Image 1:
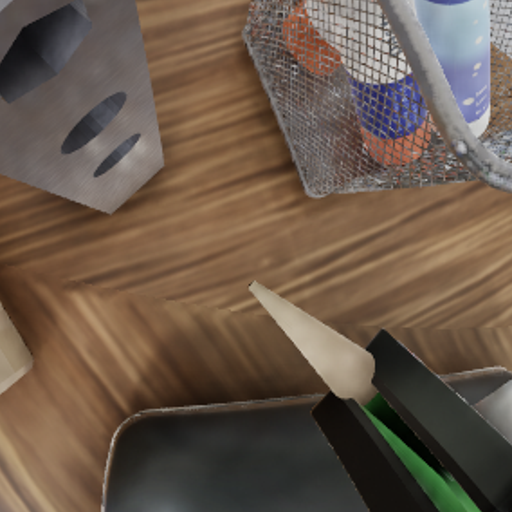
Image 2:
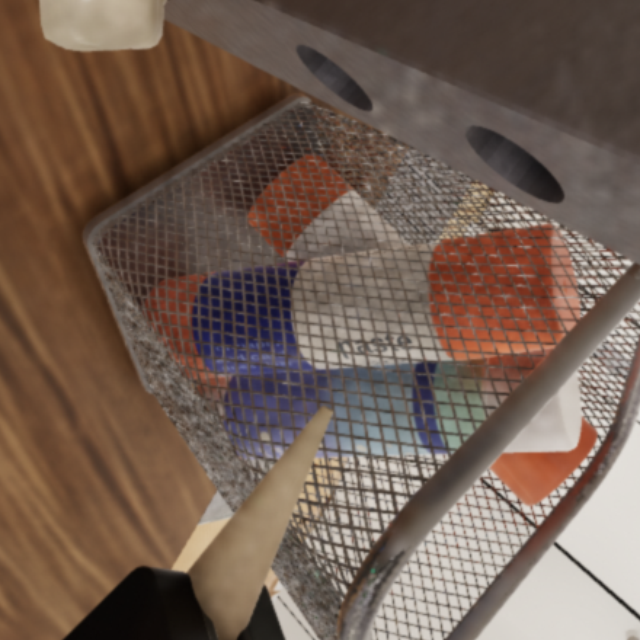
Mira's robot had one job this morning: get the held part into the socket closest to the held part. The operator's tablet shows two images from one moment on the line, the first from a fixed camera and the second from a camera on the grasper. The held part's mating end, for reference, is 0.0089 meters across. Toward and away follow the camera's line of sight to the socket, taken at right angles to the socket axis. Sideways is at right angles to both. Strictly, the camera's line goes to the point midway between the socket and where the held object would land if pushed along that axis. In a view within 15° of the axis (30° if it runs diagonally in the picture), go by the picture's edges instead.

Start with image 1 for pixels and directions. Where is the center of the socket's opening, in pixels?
(94, 123)
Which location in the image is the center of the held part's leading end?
(250, 283)
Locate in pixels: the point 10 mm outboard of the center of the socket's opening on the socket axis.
(139, 171)
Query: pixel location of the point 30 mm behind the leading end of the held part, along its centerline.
(388, 405)
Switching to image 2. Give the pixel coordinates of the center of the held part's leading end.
(328, 408)
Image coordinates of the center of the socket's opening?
(513, 165)
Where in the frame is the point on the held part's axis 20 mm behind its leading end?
(228, 577)
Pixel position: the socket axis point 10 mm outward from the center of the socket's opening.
(460, 234)
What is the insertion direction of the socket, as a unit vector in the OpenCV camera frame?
[0.61, -0.77, 0.18]
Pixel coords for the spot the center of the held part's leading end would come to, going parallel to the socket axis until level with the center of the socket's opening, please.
(511, 168)
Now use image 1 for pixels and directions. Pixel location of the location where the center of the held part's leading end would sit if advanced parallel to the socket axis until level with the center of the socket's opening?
(101, 118)
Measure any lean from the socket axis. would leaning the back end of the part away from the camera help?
yes
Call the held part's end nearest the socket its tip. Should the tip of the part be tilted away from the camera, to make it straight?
No
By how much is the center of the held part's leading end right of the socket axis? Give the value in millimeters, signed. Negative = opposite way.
1.3
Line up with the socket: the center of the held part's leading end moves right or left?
Left
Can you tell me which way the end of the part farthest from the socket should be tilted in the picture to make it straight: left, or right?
Left
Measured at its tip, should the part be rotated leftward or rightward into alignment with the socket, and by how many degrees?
Rightward, 8°
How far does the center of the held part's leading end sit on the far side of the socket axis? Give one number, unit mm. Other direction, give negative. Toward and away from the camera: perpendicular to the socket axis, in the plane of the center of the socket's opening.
0.9
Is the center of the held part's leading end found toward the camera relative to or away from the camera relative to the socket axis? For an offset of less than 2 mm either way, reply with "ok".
ok
